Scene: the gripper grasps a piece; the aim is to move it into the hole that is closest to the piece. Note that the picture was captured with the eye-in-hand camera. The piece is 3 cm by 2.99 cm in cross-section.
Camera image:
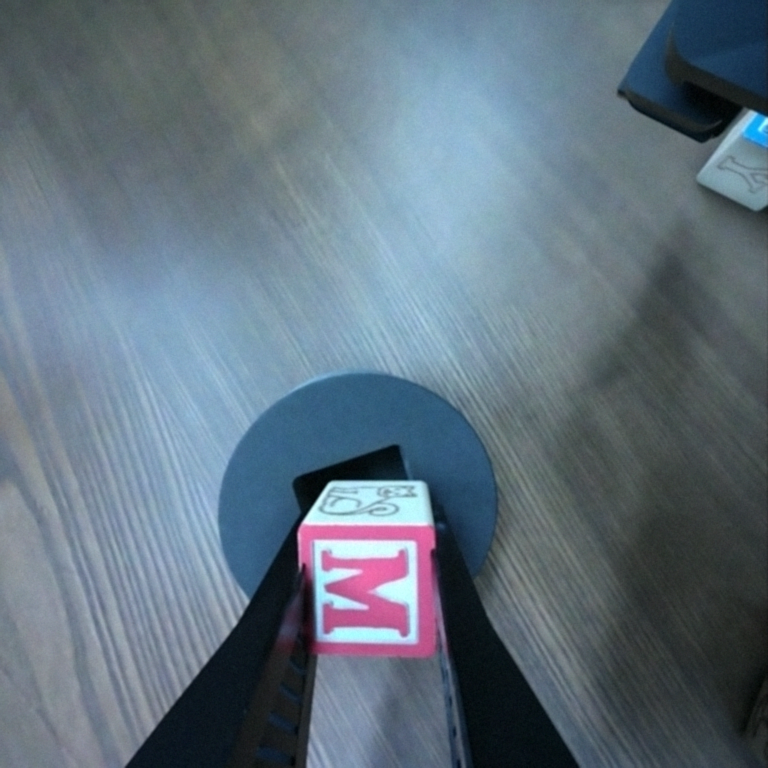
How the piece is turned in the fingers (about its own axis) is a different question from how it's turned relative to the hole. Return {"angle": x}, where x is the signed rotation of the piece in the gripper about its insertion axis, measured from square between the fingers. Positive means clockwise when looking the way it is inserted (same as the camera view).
{"angle": 1.6}

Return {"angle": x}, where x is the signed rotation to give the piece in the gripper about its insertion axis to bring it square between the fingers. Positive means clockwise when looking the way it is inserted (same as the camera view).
{"angle": -1.6}

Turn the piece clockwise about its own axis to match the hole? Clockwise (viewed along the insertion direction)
no

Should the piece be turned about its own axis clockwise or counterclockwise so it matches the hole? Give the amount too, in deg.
15.8° counterclockwise

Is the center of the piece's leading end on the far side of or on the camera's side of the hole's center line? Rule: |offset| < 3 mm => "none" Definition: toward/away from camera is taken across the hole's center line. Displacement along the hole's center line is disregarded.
far side

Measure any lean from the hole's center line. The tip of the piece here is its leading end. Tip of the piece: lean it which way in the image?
Left

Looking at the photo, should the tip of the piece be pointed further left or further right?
It should be pointed further left.

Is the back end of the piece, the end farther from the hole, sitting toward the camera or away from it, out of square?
Toward the camera

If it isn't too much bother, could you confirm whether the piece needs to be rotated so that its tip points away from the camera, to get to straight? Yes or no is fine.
No

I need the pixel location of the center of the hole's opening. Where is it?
[363, 513]

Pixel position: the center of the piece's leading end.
[378, 530]

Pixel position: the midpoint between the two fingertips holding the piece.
[374, 515]

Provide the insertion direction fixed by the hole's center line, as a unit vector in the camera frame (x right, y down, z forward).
[-0.11, -0.08, 0.99]

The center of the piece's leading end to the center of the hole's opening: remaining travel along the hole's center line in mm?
5.0 mm

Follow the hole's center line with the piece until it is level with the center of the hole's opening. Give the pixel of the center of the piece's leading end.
[376, 522]

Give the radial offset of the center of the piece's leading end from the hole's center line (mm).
5.1
